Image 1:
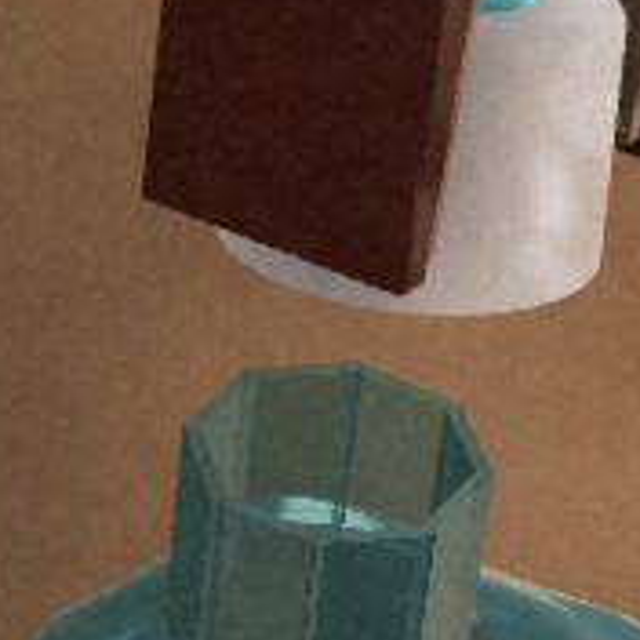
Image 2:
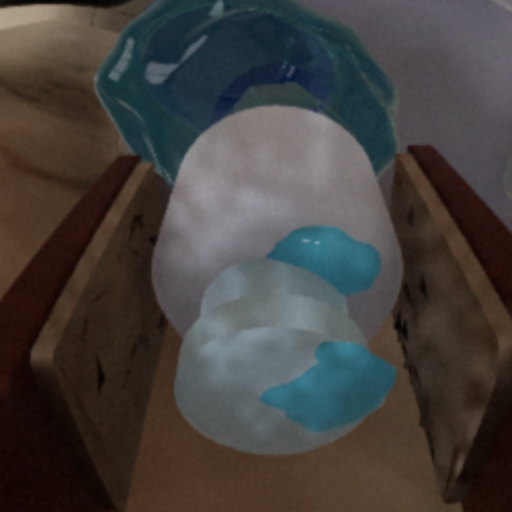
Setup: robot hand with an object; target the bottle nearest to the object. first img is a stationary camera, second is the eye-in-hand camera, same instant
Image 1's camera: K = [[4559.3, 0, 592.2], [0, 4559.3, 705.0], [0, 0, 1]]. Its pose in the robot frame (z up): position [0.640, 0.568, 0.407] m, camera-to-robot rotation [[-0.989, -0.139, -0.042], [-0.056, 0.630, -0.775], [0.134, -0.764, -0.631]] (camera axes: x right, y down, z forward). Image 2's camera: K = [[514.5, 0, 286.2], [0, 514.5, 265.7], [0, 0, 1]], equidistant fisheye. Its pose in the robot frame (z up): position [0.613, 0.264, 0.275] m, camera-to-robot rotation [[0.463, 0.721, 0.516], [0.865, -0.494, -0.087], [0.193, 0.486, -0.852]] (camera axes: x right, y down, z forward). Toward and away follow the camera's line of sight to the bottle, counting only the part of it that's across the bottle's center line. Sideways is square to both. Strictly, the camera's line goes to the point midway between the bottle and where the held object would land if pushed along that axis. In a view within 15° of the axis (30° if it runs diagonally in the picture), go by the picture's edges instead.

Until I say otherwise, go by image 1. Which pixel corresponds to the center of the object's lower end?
[408, 238]

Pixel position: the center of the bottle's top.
[338, 450]

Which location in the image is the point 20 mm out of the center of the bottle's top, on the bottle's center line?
[363, 247]

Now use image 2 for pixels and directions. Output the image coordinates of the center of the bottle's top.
[295, 164]

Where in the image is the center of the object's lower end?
[276, 201]

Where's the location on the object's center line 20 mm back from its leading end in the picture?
[277, 284]

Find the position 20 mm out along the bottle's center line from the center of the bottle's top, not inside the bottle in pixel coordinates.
[323, 205]

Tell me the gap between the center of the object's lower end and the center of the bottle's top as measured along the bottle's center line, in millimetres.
18

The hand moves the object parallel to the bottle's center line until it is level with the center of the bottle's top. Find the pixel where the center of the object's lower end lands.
[259, 166]

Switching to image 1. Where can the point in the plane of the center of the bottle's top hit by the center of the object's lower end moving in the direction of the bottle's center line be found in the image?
[385, 414]

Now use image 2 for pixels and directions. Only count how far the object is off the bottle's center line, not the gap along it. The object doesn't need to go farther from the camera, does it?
Yes, it does.

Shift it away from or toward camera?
Away

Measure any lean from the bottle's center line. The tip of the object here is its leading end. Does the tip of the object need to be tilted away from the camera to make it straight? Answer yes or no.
yes

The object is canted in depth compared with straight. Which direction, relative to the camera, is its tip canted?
Toward the camera

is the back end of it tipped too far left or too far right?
left

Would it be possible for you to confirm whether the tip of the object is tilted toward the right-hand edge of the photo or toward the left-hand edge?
It is tilted toward the right-hand edge.

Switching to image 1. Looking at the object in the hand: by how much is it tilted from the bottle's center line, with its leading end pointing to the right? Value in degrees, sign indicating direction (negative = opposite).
1

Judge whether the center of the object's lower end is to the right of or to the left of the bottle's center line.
right

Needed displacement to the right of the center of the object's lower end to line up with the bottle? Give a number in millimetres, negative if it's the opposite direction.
-3

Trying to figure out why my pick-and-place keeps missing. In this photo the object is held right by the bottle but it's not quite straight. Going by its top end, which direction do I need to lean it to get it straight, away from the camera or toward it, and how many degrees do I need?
Toward the camera, 12°

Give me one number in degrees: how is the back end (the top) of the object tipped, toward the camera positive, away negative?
-12°
